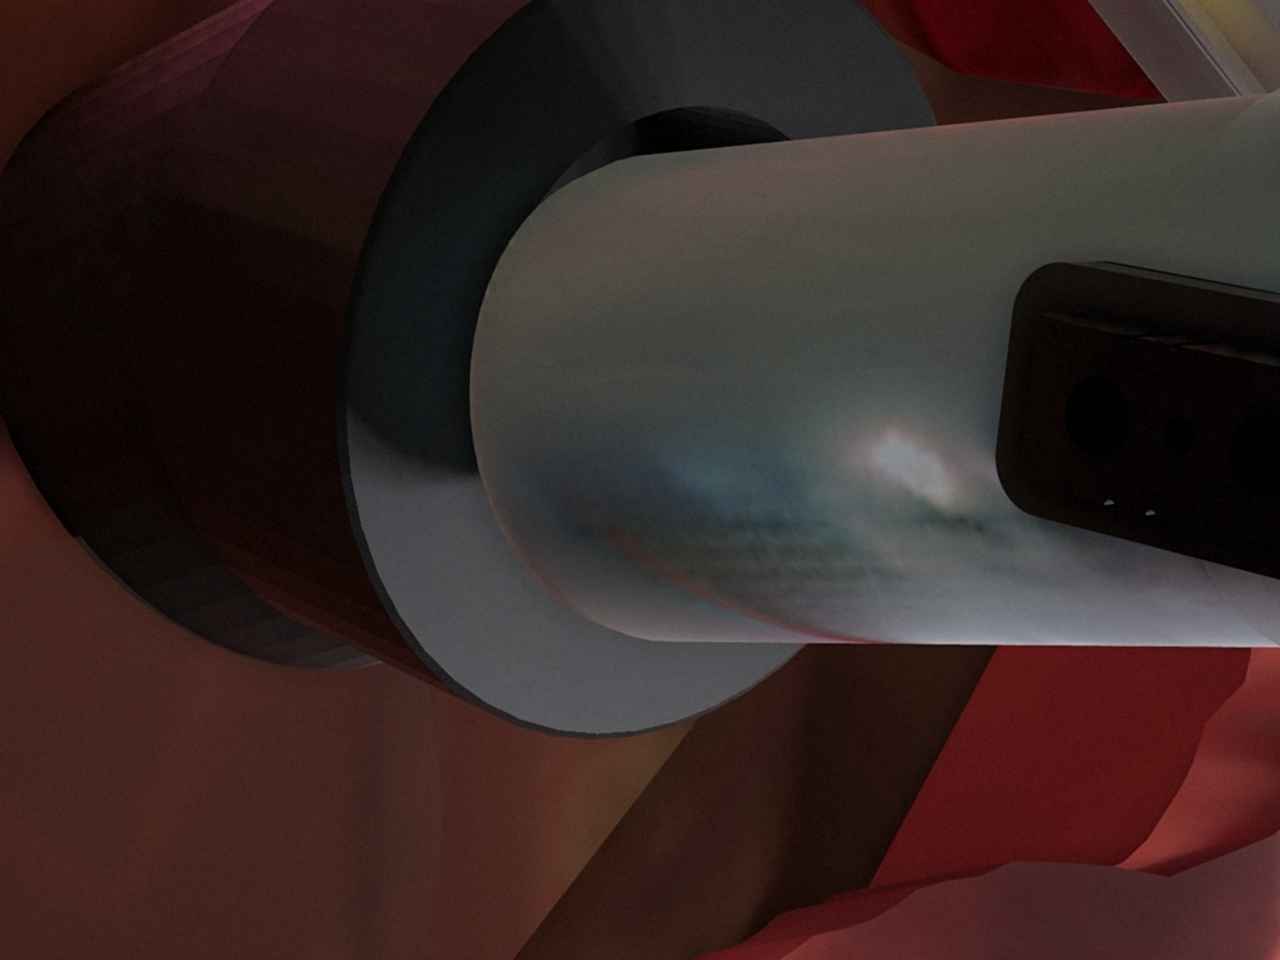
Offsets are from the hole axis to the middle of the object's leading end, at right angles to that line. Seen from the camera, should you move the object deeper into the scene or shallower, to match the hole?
Deeper

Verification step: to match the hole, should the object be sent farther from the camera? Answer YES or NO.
YES

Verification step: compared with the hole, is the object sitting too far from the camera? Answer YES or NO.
NO

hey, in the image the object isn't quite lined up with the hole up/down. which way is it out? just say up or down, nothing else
down

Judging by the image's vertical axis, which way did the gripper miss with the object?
Down

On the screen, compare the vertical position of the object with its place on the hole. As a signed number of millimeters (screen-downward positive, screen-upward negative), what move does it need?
-6.9 mm

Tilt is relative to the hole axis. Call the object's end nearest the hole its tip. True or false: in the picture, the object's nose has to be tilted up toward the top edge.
True

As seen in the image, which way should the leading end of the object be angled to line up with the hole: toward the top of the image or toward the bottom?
top
